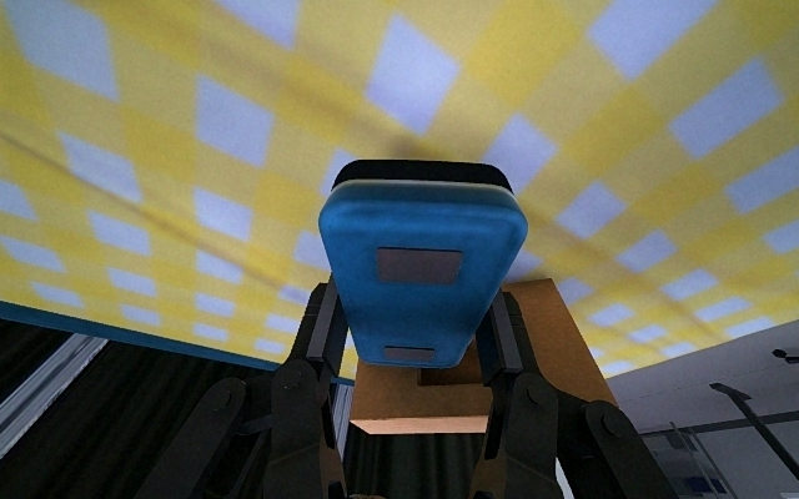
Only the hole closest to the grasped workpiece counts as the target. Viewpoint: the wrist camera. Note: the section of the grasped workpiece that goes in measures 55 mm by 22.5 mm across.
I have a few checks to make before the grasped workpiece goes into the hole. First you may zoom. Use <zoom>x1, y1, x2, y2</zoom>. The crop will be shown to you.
<zoom>180, 29, 650, 499</zoom>
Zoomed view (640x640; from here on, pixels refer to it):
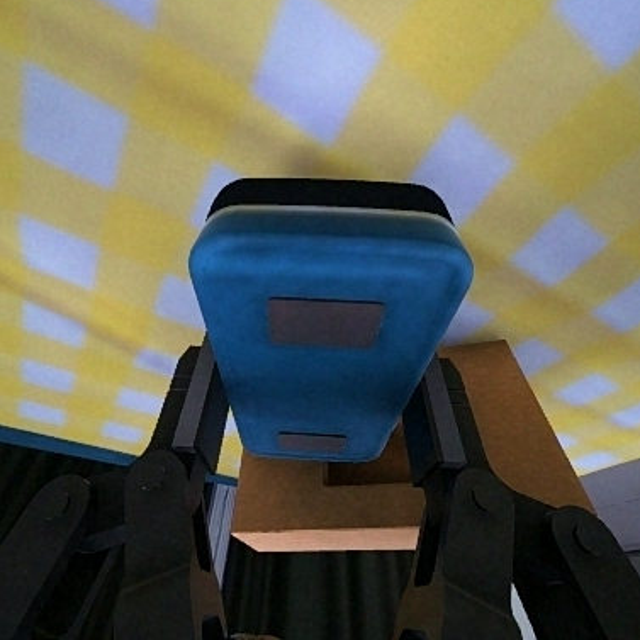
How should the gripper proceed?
Tilt the grasped workpiece's rear end 13° left and 7° farther from the camera, pivoting on its leading end. Shift the grasped workpiece 29.1 mm right and 14.7 mm closer to the camera. Then slide it straight in.
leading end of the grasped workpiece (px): (310, 433)
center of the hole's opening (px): (388, 452)
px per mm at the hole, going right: 2.4
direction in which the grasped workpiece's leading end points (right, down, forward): [-0.01, 0.68, 0.73]
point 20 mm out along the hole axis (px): (385, 431)
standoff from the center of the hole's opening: 7.5 mm
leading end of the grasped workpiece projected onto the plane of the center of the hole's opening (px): (314, 441)
